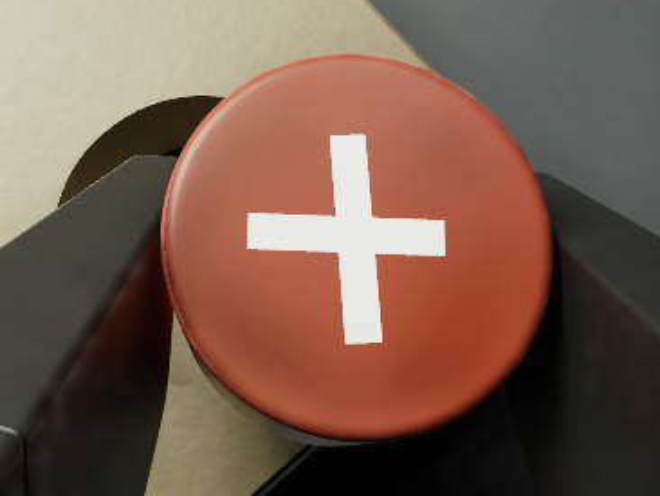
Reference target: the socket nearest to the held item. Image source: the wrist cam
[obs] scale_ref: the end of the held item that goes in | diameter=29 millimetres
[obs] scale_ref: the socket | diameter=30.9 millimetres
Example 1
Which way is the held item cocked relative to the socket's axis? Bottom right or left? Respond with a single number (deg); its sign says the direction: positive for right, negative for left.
-3.3
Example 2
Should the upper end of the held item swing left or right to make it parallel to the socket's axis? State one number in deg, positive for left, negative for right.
+3.3
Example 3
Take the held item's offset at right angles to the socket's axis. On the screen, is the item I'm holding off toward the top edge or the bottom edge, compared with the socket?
bottom
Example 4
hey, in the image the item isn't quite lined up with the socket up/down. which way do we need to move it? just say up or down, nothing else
up
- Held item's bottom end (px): (326, 293)
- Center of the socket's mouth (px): (201, 235)
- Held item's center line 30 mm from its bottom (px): (363, 235)
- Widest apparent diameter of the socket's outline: 297 px
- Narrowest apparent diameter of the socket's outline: 289 px
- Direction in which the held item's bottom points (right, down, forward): [-0.04, 0.32, 0.95]
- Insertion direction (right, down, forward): [0.02, 0.33, 0.94]
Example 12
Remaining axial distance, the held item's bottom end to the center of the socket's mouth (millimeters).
Hard to tell from nearly end-on: about 4 to 18 mm. A look from the side would help.
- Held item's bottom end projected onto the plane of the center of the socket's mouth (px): (323, 304)
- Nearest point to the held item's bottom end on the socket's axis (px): (196, 221)
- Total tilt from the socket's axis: 3.4°
